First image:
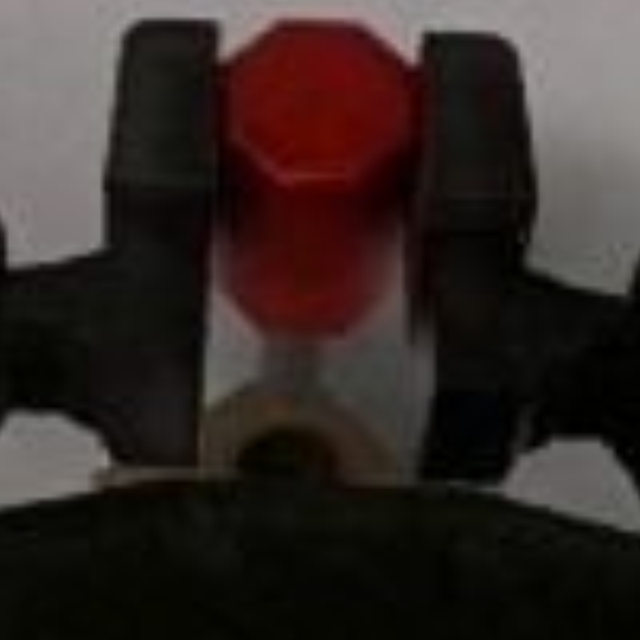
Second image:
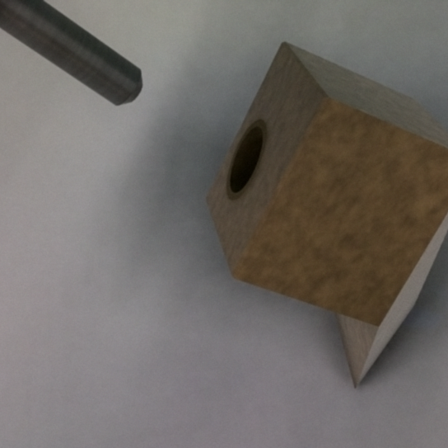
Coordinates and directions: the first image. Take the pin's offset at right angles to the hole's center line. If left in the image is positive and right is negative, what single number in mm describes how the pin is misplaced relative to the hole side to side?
-1 mm
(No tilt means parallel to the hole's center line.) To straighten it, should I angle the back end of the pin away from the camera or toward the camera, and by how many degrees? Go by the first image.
Away from the camera, 15 degrees
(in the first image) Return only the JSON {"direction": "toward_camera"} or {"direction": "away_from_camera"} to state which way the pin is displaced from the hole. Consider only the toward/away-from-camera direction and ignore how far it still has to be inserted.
{"direction": "toward_camera"}
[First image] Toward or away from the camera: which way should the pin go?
Away from the camera
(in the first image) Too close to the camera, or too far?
Too close.
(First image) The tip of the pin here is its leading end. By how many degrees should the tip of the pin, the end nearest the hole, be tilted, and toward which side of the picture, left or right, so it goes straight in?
4° to the right
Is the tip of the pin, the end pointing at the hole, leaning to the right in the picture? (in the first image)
No
